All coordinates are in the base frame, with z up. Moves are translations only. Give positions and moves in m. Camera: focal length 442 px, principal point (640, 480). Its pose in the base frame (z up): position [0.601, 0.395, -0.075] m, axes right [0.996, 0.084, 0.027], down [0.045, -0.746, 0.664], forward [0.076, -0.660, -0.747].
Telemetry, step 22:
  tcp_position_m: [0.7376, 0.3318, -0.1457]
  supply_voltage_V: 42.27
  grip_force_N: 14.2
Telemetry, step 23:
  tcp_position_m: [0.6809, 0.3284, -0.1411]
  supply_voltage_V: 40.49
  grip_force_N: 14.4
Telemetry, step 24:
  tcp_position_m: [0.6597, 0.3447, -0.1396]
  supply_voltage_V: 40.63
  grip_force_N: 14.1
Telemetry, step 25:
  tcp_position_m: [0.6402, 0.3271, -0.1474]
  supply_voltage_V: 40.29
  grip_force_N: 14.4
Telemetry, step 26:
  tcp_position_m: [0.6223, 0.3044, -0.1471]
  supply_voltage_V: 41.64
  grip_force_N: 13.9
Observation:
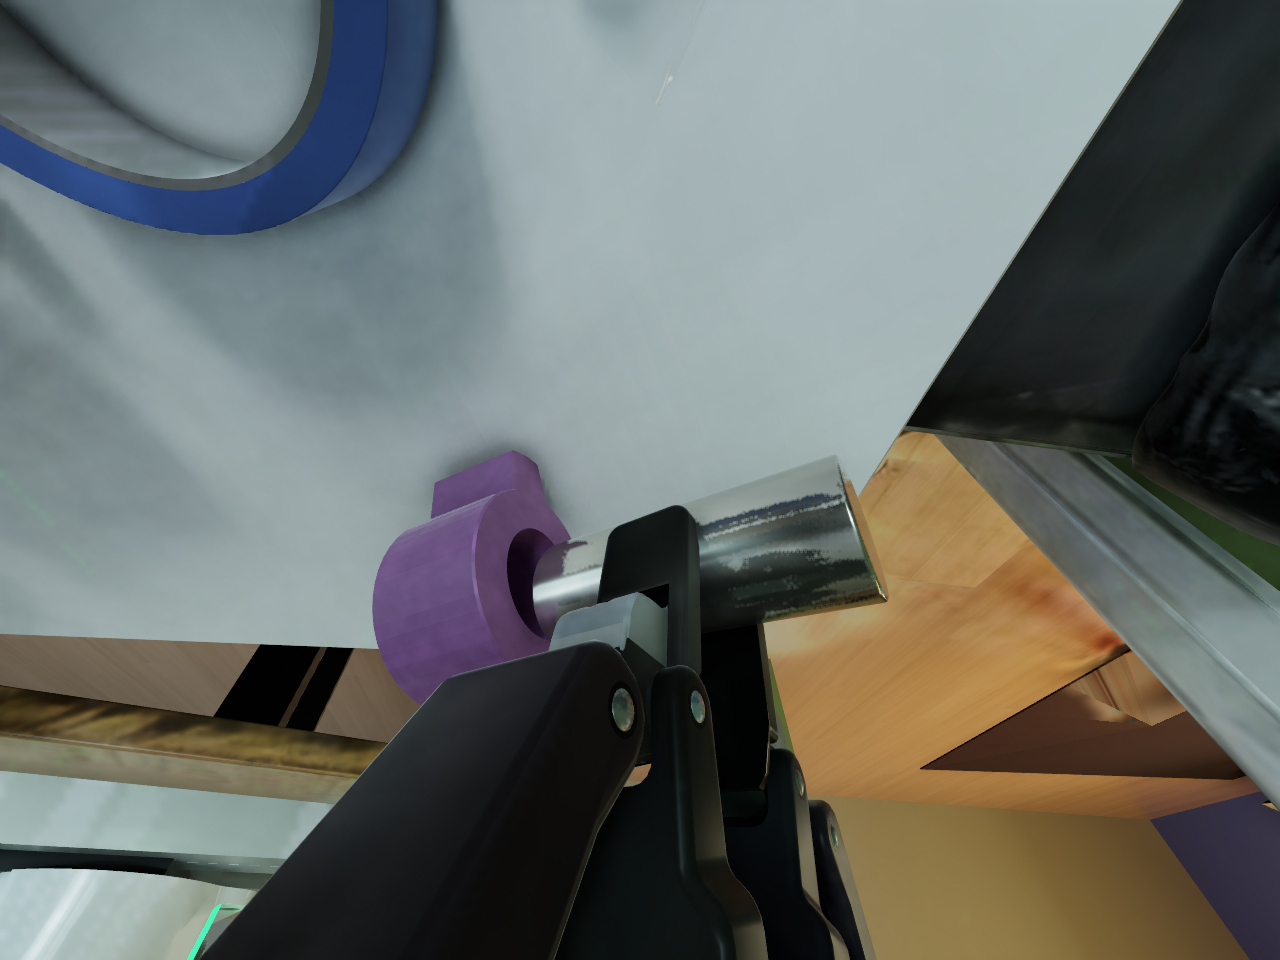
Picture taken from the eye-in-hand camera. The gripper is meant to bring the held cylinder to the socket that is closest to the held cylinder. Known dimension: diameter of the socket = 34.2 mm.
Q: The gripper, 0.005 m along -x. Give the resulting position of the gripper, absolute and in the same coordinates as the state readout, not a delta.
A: [0.6173, 0.3044, -0.1471]
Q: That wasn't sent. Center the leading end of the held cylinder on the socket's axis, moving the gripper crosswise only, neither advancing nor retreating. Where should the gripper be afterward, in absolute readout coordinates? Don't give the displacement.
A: [0.6205, 0.3075, -0.1529]
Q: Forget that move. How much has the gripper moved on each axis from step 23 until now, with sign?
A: [-0.0586, -0.0240, -0.0060]
